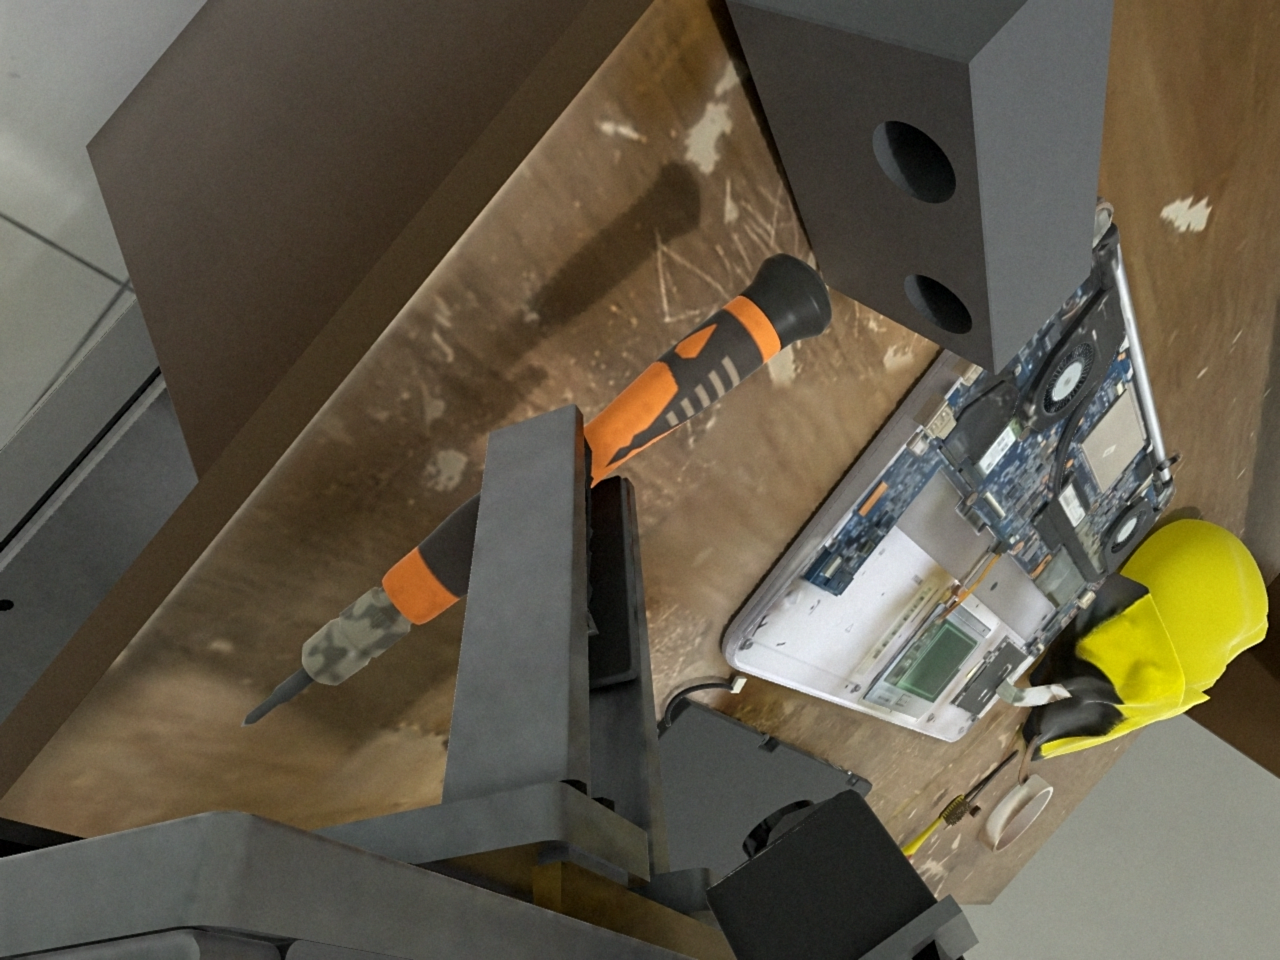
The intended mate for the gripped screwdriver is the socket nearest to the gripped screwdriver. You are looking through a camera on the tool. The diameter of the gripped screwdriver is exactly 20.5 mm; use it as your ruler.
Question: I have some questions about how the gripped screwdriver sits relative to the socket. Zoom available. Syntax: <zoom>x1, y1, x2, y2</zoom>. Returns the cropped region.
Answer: <zoom>550, 90, 1160, 700</zoom>
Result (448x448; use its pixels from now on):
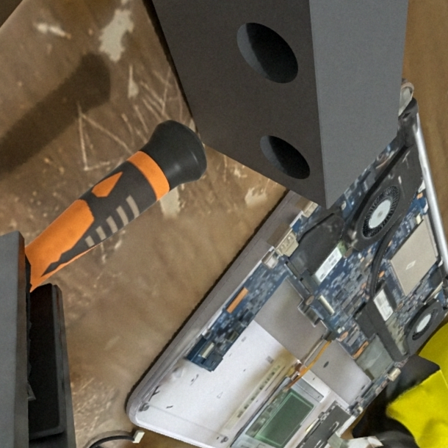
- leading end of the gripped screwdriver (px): (194, 139)
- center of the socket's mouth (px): (266, 54)
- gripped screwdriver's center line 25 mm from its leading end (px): (130, 189)
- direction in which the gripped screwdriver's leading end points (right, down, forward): [0.79, -0.62, 0.06]
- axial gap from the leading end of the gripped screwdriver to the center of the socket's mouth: 30 mm
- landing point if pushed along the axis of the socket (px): (263, 66)
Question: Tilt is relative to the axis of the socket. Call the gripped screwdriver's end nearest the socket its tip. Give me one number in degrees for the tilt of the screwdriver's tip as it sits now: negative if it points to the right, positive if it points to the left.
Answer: -9°
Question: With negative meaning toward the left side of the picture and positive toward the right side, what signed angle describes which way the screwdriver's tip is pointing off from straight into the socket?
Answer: +9°
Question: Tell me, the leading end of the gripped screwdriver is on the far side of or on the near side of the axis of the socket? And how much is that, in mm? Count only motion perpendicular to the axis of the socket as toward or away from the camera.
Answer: 6 mm to the far side
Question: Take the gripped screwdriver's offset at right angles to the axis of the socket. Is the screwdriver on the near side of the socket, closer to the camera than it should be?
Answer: No
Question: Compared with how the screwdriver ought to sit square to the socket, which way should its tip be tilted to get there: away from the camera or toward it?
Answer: Toward it
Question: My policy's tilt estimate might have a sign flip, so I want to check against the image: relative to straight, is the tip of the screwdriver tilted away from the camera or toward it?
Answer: The tip is tilted away from the camera.
